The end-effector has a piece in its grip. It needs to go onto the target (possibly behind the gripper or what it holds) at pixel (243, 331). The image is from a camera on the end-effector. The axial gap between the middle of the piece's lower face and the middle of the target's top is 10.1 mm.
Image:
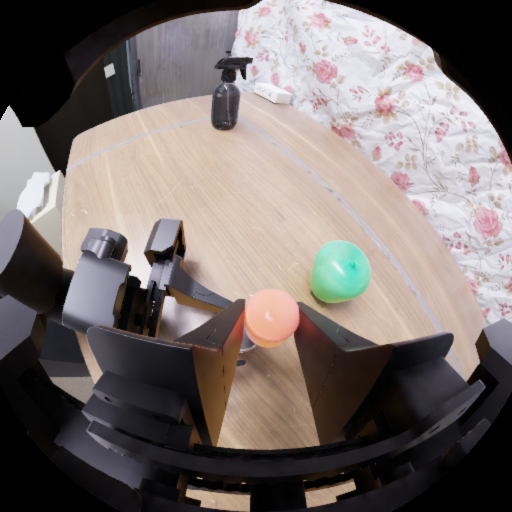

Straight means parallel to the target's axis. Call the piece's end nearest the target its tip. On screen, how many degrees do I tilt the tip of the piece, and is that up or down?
3°, up
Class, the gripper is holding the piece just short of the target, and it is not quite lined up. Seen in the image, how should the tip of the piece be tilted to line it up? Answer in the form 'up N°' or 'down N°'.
up 3°
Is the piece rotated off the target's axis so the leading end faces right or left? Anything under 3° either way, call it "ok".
Right
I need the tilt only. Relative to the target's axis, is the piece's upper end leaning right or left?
Left
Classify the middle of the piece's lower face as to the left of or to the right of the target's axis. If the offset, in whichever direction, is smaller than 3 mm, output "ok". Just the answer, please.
Right
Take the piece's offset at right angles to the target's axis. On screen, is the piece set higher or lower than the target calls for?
higher
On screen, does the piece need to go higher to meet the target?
No
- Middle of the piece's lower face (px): [268, 324]
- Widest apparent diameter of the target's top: 40 px
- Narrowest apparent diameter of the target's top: 37 px
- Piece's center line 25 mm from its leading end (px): [272, 313]
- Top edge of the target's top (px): [243, 312]
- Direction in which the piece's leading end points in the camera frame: [-0.03, 0.53, 0.85]
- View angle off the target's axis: 9°
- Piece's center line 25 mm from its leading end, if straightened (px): [279, 316]
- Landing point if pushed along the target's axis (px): [264, 327]
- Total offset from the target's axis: 13.9 mm
